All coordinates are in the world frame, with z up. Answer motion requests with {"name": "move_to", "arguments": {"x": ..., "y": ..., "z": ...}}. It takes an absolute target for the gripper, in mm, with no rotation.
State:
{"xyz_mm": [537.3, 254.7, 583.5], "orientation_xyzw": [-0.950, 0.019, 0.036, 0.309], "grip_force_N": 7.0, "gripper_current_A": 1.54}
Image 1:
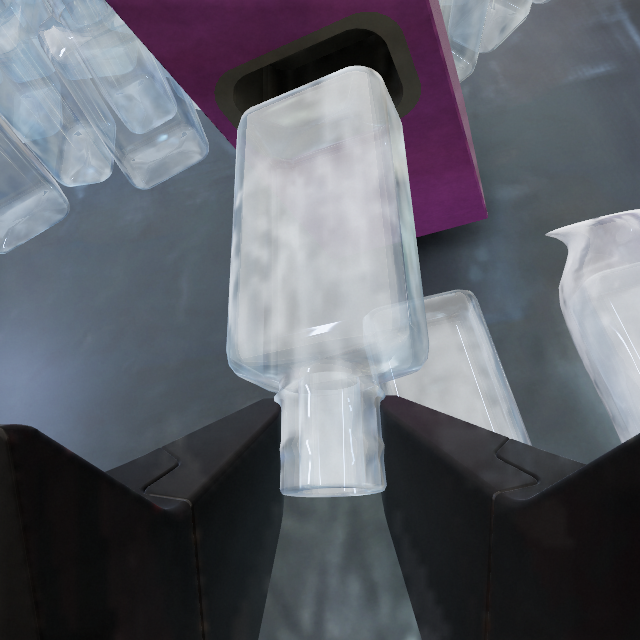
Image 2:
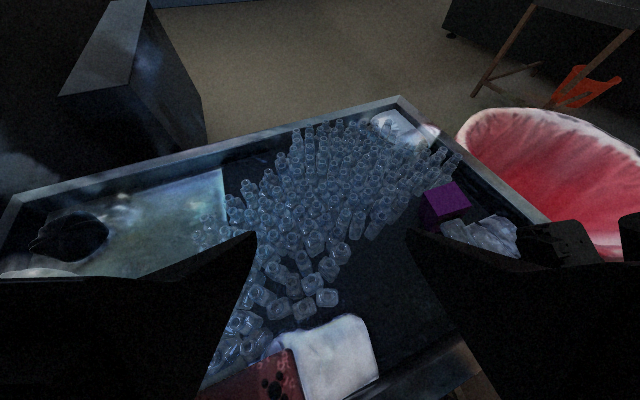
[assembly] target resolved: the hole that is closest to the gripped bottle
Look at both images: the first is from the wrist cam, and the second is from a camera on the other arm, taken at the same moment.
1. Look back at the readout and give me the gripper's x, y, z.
[537.3, 254.7, 583.5]
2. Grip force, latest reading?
7.0 N
